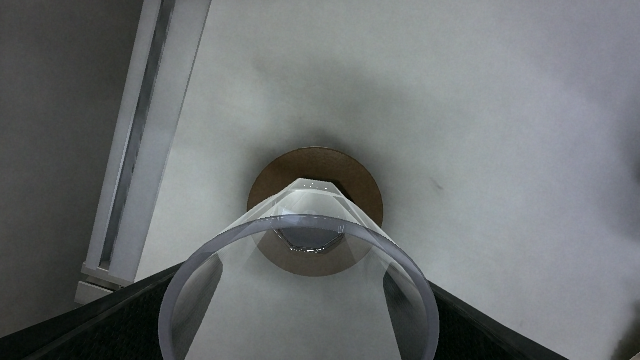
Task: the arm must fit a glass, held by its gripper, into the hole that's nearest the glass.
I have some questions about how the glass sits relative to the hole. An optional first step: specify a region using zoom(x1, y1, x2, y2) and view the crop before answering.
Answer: zoom(200, 90, 460, 350)
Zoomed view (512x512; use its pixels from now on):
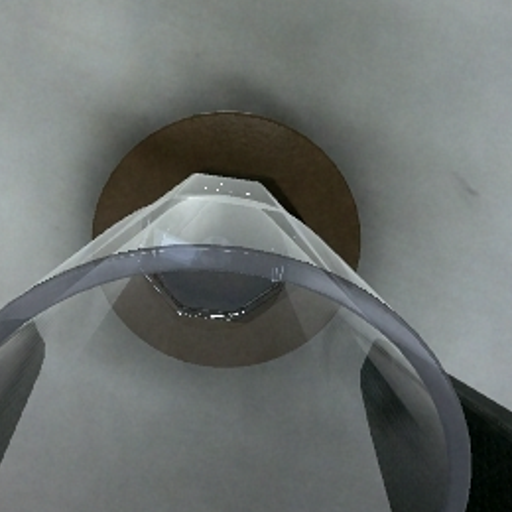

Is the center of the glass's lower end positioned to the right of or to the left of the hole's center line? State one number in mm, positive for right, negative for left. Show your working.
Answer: Leading end at (216, 250), hole at (227, 248)
Gap along the axis ≈ 3.3 mm
Pushed straight in, it lands at (216, 246)
Its miss has a component of 10.7 px left
Scale that way ≈ 3.18 px/mm
Offset = 10.7 / 3.18 = 3.4 mm
So: -3.4

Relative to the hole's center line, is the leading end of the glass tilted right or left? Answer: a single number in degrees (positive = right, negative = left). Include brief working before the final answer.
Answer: Leading end at (216, 250)
50 mm back along its center line: (209, 364)
If it were straight, that would be at (207, 355)
The difference has a component of 1.7 px right
At about 5.64 px/mm, that's 1.7 / 5.64 = 0.3 mm
Its back end leans asin(0.3 / 50) = 0° that way
So: 0

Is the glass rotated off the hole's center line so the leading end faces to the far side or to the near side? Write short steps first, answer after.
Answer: If it were straight, the glass would be seen about 22° from end-on
It's seen about 23° from end-on
Its back end leans 23 - 22 = 1° to the far side, so its leading end points to the near side
So: near side

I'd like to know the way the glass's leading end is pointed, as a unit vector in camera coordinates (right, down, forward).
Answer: [-0.02, -0.22, 0.98]

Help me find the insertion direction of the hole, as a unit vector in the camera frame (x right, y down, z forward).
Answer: [-0.02, -0.19, 0.98]

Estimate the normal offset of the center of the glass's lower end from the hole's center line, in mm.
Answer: 3.4 mm
